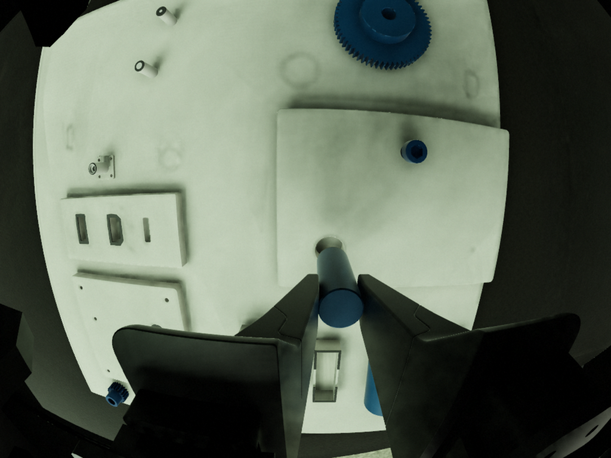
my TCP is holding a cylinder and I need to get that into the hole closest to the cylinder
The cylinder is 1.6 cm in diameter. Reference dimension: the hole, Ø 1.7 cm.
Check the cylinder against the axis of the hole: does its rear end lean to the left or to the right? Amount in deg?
0 degrees
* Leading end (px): [332, 261]
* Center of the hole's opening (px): [329, 250]
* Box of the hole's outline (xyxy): [315, 236, 344, 264]
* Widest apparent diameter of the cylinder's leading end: 32 px
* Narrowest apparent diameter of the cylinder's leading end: 29 px
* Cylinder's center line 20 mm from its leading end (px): [335, 276]
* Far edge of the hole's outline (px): [332, 264]
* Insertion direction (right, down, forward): [0.02, -0.23, 0.97]
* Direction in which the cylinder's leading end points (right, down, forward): [0.03, -0.22, 0.97]
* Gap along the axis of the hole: 25 mm
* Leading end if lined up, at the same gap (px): [332, 265]
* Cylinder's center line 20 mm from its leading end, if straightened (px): [335, 277]
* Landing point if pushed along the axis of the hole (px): [329, 247]
